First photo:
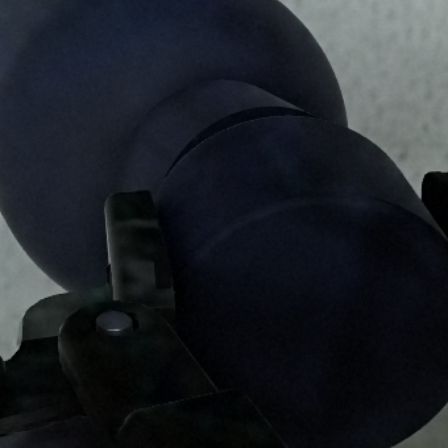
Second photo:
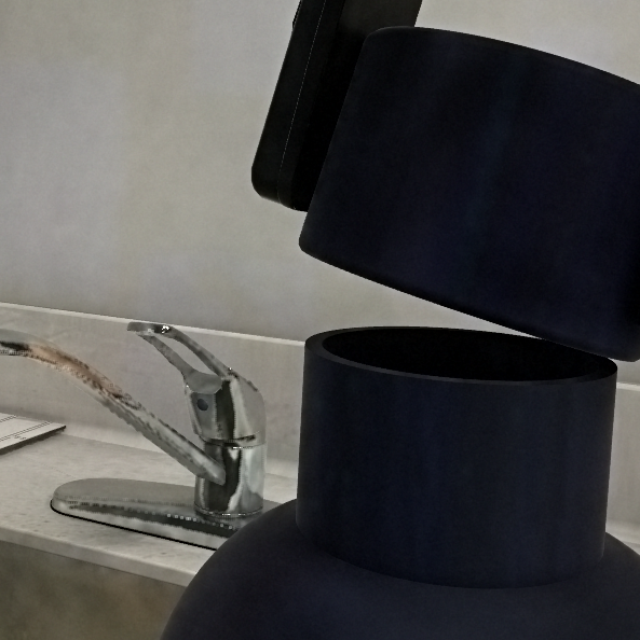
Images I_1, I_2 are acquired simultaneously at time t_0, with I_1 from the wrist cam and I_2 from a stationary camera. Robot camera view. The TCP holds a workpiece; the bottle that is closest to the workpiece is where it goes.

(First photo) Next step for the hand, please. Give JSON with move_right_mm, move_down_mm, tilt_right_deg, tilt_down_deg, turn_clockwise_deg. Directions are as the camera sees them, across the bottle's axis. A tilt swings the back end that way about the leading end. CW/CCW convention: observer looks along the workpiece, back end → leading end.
{"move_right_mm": -0.4, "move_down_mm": -1.7, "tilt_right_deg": 12, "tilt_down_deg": -9, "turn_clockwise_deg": 0}
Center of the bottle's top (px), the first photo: (262, 217)
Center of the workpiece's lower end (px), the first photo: (278, 239)
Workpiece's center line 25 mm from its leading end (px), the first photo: (315, 329)
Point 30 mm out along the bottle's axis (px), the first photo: (352, 288)
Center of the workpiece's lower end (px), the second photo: (462, 304)
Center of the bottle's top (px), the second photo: (457, 351)
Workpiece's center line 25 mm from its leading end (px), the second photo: (529, 105)
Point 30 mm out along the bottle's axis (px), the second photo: (473, 97)
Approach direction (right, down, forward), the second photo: [-0.05, 1.00, 0.07]
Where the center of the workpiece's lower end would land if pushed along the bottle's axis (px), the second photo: (459, 349)
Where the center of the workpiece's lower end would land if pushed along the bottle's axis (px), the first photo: (264, 227)
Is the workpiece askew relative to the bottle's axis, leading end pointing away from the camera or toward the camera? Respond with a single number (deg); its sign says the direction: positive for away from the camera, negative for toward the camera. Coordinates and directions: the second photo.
-4.6
